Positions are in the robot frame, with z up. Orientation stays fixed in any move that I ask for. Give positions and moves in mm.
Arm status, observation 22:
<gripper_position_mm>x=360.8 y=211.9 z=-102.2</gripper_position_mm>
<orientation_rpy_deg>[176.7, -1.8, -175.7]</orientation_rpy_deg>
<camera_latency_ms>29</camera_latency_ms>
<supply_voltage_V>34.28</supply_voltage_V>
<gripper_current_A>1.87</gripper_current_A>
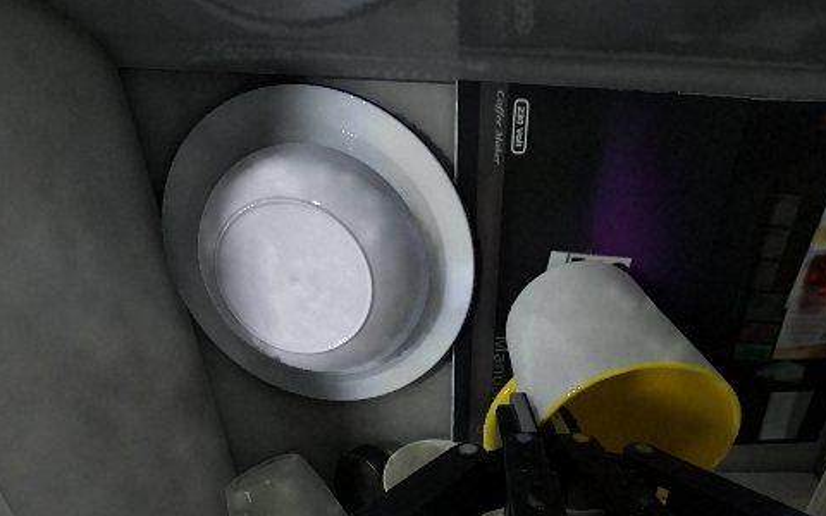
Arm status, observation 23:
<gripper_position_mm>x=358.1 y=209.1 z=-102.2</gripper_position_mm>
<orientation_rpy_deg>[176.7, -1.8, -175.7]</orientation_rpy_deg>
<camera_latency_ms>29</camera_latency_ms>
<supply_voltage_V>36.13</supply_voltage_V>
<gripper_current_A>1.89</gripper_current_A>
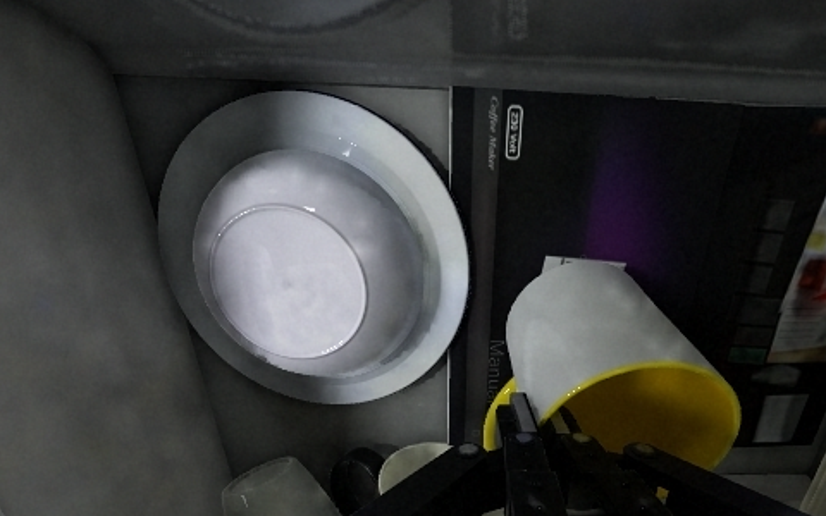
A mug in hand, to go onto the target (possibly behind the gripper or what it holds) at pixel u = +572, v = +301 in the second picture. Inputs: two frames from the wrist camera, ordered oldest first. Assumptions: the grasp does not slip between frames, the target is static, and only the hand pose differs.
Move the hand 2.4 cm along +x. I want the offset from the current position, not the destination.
x=24.0 y=0.0 z=0.0
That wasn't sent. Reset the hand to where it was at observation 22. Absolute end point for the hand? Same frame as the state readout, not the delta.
x=360.8 y=211.9 z=-102.2
